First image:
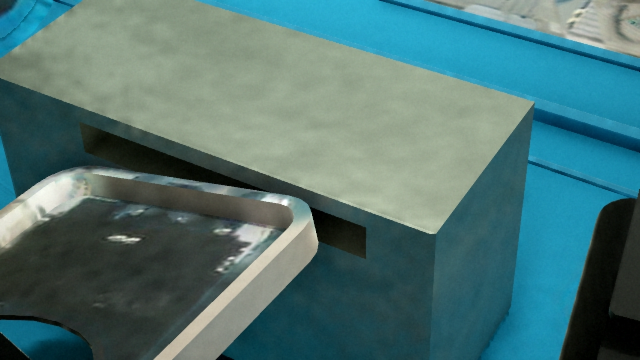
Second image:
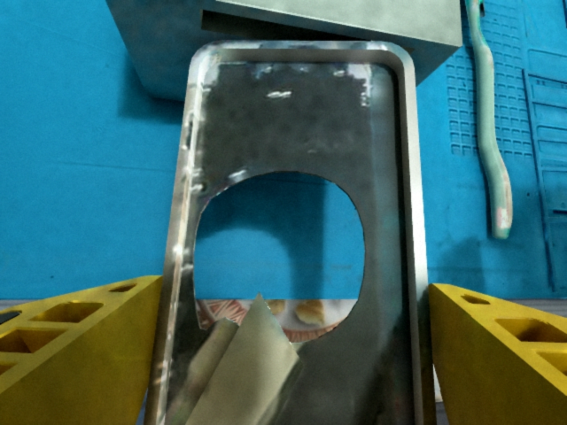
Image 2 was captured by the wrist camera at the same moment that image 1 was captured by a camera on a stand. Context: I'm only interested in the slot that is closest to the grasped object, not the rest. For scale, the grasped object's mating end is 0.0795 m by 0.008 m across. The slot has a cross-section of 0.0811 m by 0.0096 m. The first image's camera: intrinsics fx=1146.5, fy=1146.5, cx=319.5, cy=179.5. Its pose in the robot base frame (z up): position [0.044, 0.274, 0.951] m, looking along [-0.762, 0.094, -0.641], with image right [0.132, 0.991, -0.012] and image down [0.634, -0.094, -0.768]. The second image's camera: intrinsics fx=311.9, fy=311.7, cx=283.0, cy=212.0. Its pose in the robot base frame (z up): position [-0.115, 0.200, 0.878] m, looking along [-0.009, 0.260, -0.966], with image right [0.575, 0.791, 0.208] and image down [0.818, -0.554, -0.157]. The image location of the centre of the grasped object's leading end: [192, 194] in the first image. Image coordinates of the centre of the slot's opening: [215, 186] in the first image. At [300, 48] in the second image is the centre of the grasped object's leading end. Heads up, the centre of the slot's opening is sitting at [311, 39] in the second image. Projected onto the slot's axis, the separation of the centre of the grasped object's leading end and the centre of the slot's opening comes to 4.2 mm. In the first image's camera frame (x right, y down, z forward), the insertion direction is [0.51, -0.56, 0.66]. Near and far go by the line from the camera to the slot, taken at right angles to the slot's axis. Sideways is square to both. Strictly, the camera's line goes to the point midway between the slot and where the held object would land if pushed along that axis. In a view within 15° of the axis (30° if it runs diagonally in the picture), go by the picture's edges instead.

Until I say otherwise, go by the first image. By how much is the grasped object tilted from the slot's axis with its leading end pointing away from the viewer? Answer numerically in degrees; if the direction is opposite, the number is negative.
+2

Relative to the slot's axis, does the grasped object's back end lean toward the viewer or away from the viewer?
Toward

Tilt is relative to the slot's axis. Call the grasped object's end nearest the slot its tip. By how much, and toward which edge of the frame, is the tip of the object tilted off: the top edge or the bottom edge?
3° toward the bottom edge

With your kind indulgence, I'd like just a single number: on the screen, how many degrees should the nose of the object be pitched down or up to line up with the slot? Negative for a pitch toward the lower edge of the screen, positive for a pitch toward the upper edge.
+3°

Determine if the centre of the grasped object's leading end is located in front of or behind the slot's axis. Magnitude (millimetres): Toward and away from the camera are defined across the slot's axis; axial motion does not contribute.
2.8 mm behind

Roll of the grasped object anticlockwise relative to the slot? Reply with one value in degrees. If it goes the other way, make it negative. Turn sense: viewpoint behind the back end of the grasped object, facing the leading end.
+14

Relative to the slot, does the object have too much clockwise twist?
No.

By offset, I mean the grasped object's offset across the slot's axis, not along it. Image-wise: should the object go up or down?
Down

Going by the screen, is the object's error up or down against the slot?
The error is up on the screen.
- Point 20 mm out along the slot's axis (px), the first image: [164, 236]
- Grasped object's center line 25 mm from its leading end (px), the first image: [124, 252]
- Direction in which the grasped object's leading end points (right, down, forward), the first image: [0.52, -0.50, 0.69]
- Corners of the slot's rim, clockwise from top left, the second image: [199, 8], [415, 48], [401, 63], [201, 29]
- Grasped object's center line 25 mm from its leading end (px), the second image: [298, 108]
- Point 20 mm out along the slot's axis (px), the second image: [309, 87]
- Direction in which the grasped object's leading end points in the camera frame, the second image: [0.04, -0.97, 0.23]
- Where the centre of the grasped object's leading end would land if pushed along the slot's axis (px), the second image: [301, 38]
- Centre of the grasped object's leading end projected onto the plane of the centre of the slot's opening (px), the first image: [202, 184]

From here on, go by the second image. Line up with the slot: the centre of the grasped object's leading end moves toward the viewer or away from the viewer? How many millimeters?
0.2 mm away
